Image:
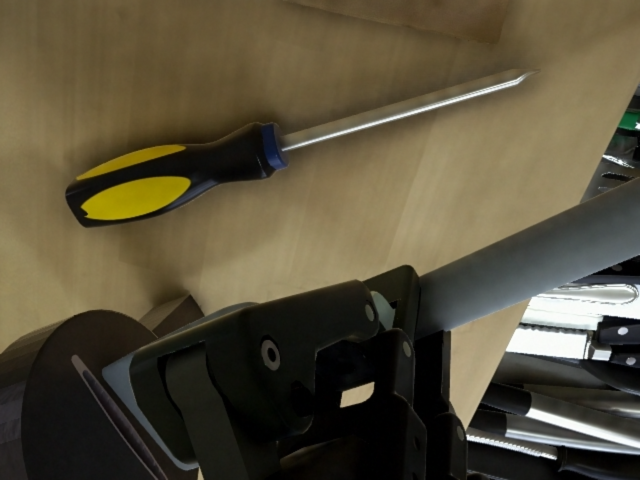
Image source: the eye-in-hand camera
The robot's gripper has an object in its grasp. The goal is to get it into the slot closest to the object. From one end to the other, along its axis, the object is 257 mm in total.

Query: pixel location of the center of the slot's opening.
x=126, y=430
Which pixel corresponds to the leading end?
x=141, y=423
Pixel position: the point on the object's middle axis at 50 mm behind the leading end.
x=247, y=379
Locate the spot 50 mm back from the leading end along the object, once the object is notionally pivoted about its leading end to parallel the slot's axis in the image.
x=253, y=391
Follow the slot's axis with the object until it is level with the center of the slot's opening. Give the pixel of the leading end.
x=134, y=425
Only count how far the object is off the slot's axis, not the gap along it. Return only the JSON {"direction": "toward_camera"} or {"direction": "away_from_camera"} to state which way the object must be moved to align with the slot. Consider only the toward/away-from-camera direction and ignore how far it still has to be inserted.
{"direction": "toward_camera"}
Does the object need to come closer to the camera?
Yes.
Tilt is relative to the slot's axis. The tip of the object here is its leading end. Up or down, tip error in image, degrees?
Down 5.4°
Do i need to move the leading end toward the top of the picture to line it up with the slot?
No
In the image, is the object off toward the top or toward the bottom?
Top
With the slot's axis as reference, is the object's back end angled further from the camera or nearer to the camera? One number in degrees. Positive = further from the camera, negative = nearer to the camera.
-1.4
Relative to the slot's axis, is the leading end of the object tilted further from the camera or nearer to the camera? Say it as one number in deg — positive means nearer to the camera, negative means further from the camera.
-1.4
